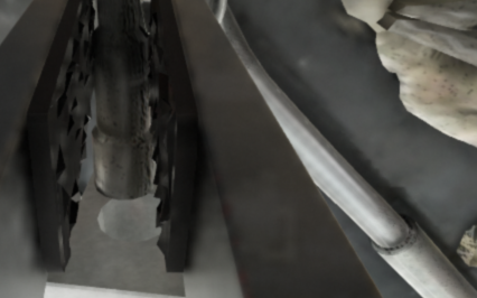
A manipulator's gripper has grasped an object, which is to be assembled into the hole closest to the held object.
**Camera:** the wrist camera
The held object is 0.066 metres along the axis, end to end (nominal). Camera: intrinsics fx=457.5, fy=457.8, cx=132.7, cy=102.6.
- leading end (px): [124, 182]
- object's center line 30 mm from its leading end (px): [120, 58]
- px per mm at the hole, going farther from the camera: 2.7
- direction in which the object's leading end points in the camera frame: [0.02, 0.89, 0.46]
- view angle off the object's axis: 52.6 deg
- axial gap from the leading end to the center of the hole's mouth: 14 mm
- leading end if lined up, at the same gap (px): [130, 168]
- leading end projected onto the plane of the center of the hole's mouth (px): [130, 230]

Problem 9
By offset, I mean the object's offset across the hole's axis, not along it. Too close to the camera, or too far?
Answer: Too close.

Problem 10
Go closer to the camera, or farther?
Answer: Farther.

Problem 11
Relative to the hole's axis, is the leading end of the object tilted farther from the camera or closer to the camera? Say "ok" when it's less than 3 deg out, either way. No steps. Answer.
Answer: ok

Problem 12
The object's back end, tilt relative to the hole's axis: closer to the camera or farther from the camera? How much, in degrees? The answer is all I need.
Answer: closer, 0.7 deg
